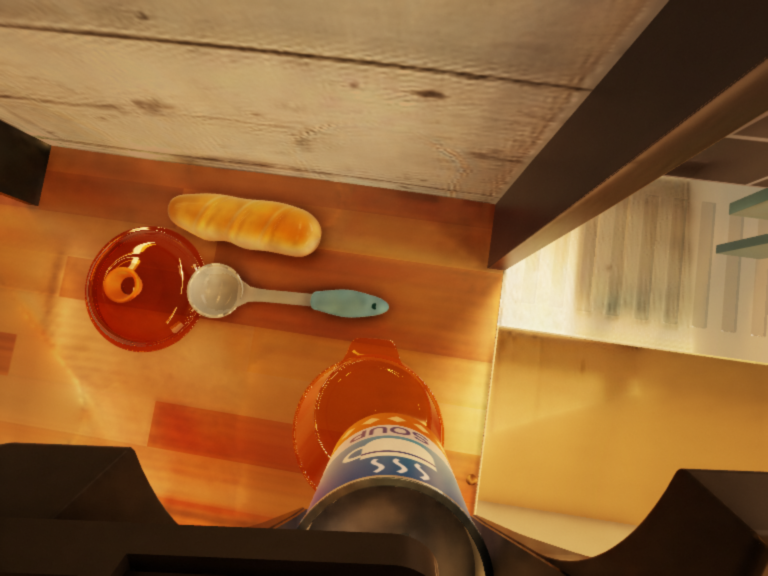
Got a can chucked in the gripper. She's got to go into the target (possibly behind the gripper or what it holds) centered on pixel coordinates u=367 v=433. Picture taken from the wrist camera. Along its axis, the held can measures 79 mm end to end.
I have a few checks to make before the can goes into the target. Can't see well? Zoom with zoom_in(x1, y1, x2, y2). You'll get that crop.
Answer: zoom_in(160, 256, 480, 576)
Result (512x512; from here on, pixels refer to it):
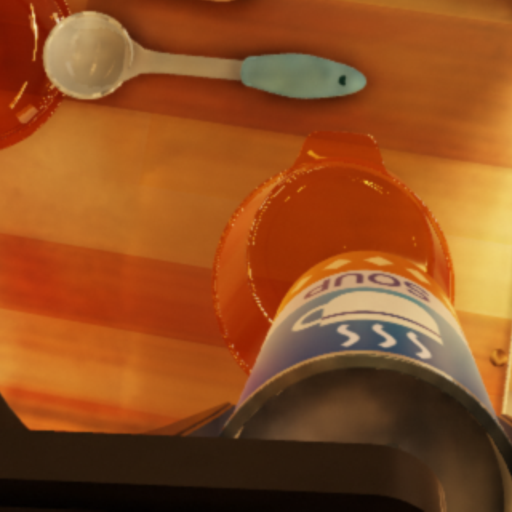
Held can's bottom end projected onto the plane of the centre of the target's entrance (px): (366, 346)
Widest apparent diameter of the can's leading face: 201 px
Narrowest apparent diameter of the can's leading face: 192 px
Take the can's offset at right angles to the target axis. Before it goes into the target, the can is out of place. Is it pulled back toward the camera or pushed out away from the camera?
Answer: Pushed out
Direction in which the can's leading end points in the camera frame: [0.02, 0.08, 1.00]
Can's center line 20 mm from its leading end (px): (365, 379)
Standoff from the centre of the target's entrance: 2.5 mm
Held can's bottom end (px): (366, 349)
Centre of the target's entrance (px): (331, 284)
